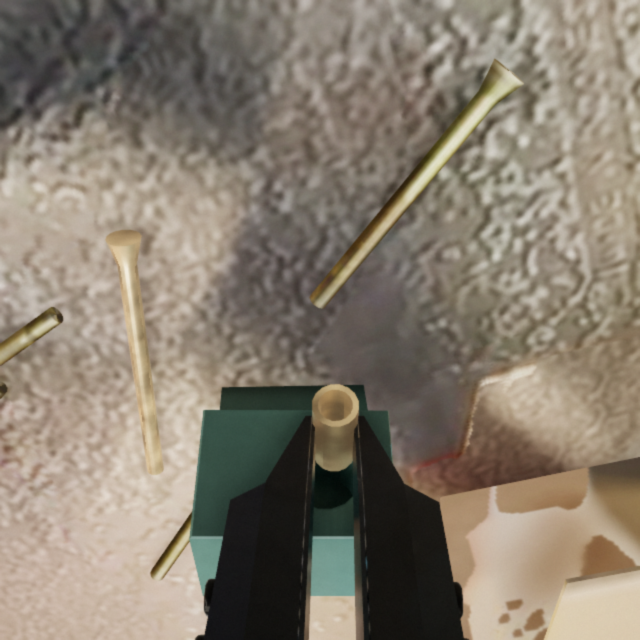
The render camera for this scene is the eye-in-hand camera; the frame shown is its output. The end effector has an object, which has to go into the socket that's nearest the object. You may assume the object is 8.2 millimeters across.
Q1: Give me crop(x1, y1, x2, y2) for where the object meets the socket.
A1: crop(210, 340, 440, 570)
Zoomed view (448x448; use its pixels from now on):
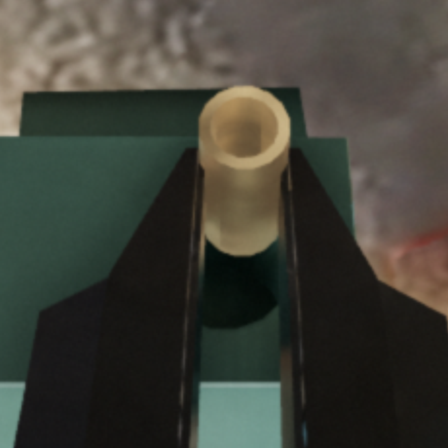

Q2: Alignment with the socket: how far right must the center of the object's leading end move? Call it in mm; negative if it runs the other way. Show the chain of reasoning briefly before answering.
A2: Leading end at x=241, y=217, socket at x=222, y=266
Gap along the axis ≈ 2.7 mm
Pushed straight in, it lands at x=240, y=231
Its miss has a component of 15.8 px right
Scale that way ≈ 9.74 px/mm
Offset = 15.8 / 9.74 = 1.6 mm
Answer: -1.6

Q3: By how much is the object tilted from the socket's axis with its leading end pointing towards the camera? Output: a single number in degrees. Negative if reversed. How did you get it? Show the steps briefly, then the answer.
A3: If it were straight, the object would be seen about 32° from end-on
It's seen about 23° from end-on
Its back end leans 32 - 23 = 9° closer to the camera, so its leading end points farther from the camera
Answer: -9

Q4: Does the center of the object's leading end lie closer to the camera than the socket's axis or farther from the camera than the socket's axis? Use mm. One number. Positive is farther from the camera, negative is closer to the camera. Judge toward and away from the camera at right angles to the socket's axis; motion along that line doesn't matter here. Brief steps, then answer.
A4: Leading end at x=241, y=217, socket at x=222, y=266
Gap along the axis ≈ 2.7 mm
Pushed straight in, it lands at x=240, y=231
Its miss has a component of 36.5 px farther from the camera
Scale that way ≈ 8.55 px/mm
Offset = 36.5 / 8.55 = 4.3 mm
Answer: +4.3

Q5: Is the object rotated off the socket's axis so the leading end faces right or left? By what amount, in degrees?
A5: 1 degree right

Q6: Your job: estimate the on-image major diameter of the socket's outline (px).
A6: 137

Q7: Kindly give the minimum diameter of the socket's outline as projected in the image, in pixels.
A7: 120

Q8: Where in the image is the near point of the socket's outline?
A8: x=218, y=329

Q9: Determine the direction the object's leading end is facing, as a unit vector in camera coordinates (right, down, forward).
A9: [0.00, 0.54, 0.84]
